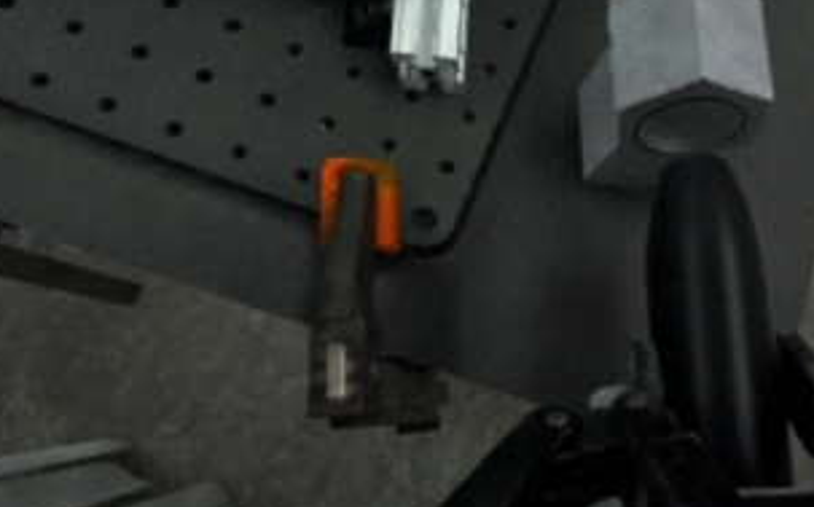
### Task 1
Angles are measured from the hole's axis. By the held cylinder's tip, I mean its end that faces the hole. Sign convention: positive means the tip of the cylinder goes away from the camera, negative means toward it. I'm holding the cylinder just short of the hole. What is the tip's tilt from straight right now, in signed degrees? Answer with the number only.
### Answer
6
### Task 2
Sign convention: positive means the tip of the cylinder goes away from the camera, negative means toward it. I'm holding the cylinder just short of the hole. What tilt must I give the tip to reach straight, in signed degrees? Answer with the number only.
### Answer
-6
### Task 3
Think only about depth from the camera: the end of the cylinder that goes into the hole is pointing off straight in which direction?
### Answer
Away from the camera
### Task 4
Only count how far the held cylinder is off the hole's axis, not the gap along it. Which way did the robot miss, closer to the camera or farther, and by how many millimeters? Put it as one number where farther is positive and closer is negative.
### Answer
-15.2 mm
